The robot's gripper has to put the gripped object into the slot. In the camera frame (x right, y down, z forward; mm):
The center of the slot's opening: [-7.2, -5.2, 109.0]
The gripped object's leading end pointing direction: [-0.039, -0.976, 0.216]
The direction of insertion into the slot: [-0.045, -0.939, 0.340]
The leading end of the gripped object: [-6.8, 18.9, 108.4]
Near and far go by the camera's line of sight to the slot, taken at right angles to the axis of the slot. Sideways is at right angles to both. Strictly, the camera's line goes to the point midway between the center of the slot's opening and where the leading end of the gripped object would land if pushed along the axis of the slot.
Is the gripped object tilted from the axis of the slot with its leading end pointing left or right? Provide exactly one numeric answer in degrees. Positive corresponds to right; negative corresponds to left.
0

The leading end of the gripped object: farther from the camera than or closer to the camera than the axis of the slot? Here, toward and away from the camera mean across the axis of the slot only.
farther

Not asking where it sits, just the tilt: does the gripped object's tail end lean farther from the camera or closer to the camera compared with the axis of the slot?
farther
